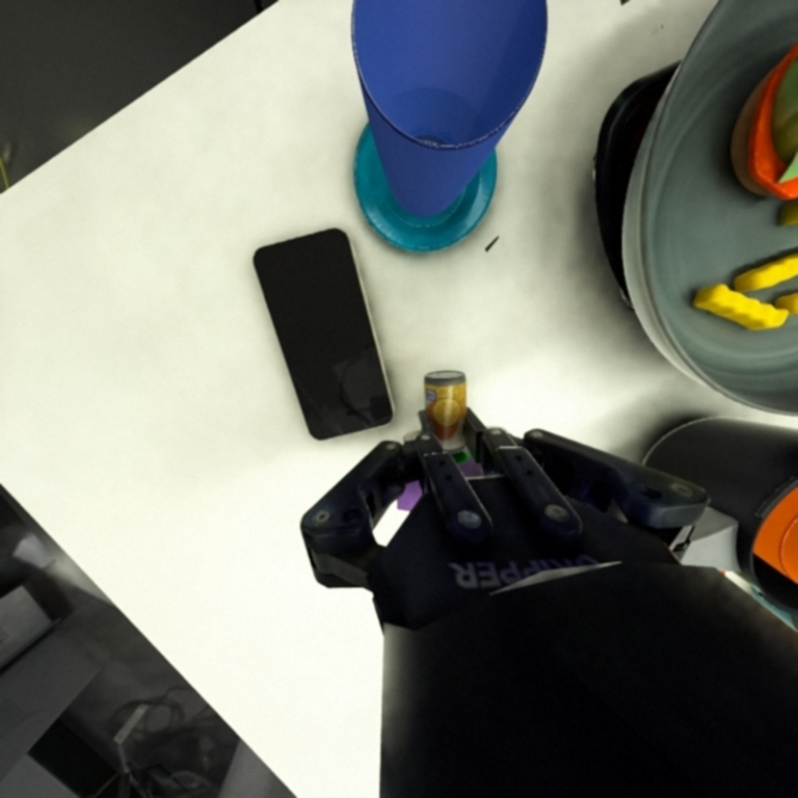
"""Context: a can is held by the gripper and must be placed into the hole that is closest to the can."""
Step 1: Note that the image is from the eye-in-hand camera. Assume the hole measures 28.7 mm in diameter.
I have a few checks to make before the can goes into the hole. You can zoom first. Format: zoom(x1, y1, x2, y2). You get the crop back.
zoom(370, 340, 530, 500)
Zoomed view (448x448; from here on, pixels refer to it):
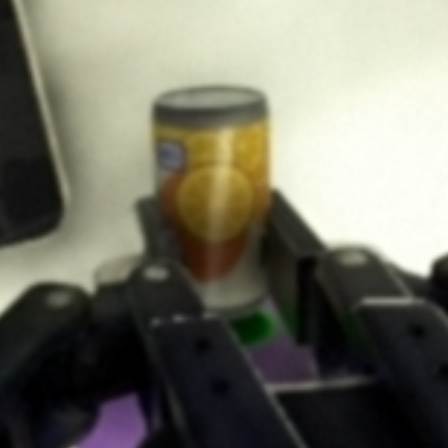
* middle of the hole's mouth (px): x=211, y=319
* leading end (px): x=213, y=294
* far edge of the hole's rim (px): x=212, y=298
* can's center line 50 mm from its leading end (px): x=209, y=100
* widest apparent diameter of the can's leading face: 108 px
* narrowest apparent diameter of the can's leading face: 51 px
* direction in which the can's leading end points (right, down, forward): [0.07, 0.96, 0.28]
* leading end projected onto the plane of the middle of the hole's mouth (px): x=212, y=319
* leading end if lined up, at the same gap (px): x=212, y=294

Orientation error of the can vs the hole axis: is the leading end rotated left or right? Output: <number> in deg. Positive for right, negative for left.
4

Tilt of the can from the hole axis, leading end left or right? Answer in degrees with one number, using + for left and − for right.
-4

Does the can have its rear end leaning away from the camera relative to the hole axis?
no

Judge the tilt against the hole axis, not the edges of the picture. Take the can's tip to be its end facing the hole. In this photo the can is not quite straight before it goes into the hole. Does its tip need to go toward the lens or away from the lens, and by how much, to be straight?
Toward the lens, 7°

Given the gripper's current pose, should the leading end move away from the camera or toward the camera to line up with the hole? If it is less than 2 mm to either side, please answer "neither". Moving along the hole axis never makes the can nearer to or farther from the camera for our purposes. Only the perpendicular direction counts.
neither

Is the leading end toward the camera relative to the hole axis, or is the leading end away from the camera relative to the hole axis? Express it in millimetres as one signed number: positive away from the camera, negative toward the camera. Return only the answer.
-0.1
